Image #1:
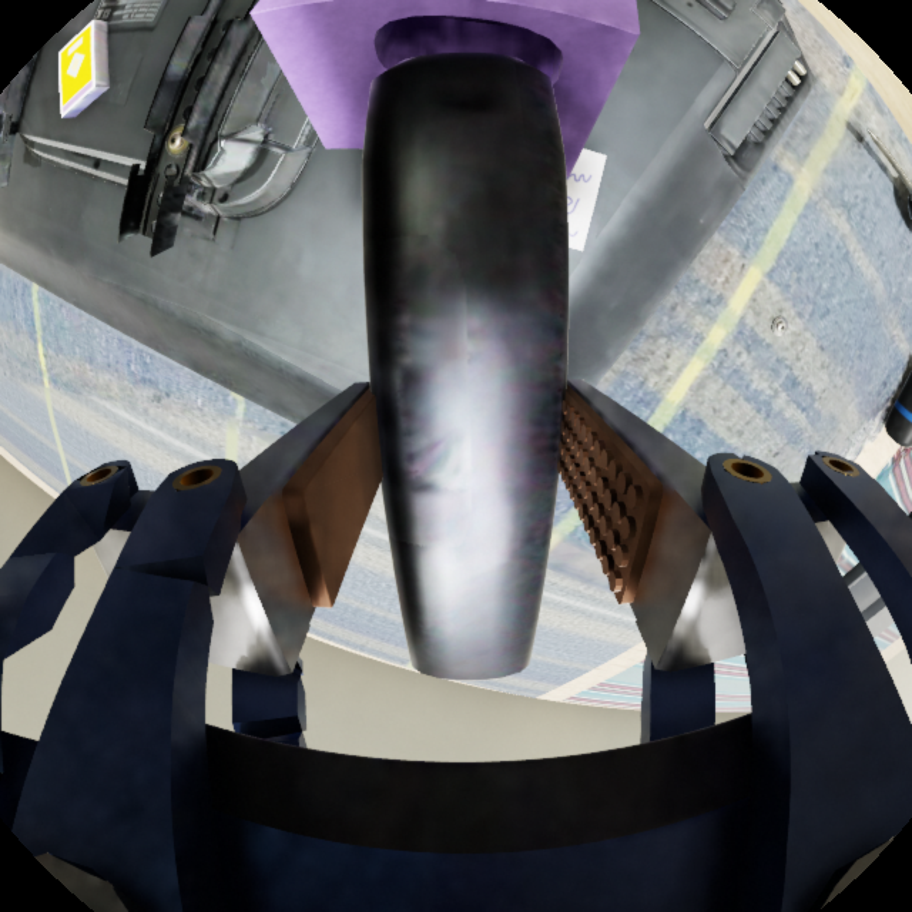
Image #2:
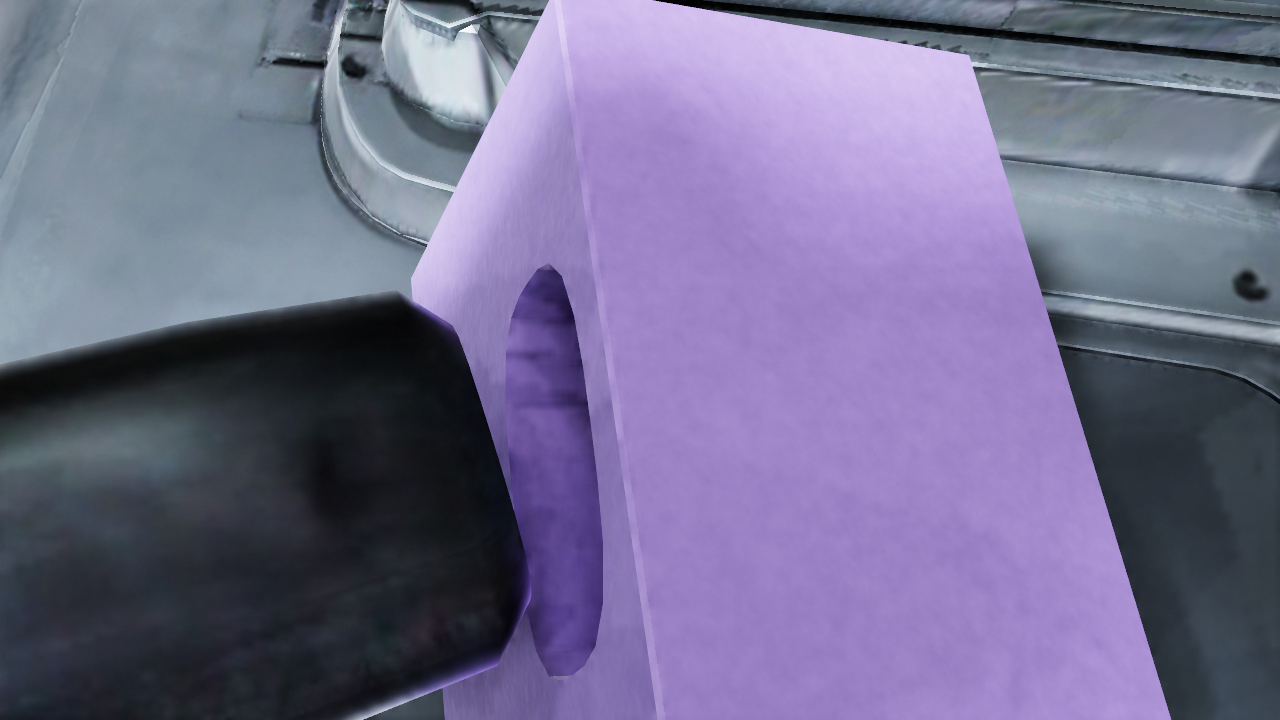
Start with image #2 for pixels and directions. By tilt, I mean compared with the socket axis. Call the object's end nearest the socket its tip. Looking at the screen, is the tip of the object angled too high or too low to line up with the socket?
Too high

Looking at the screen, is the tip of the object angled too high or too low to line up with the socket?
Too high

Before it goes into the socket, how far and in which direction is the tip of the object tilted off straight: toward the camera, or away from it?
10° toward the camera
